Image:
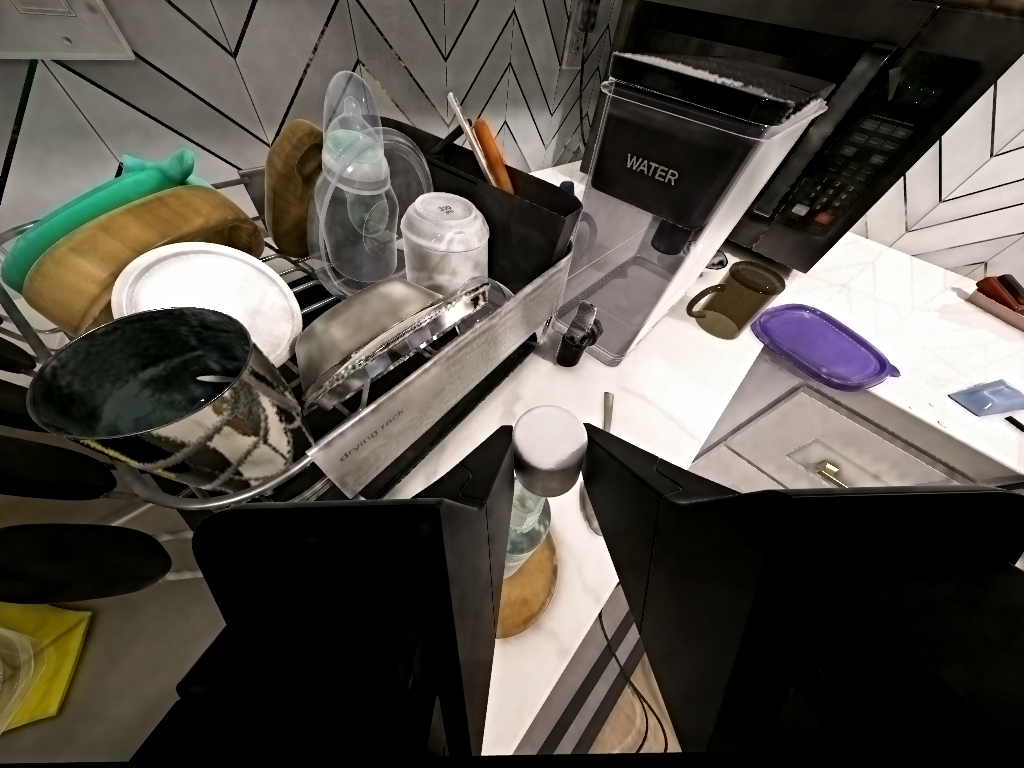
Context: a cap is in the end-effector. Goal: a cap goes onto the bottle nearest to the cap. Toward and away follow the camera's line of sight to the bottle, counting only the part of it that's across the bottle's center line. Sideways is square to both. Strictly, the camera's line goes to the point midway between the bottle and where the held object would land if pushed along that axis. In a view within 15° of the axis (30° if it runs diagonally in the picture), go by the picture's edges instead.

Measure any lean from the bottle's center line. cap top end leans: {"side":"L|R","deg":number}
{"side":"L","deg":9}
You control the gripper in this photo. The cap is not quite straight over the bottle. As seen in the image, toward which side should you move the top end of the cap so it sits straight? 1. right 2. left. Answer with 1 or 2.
1
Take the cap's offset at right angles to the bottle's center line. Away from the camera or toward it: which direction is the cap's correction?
Toward the camera.
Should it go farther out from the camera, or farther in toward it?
Farther in toward the camera, 1 mm.
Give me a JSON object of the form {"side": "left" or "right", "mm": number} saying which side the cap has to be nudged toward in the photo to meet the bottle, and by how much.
{"side": "left", "mm": 2}
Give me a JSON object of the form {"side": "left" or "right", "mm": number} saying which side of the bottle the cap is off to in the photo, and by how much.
{"side": "right", "mm": 2}
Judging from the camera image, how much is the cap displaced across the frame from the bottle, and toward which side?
2 mm toward the right
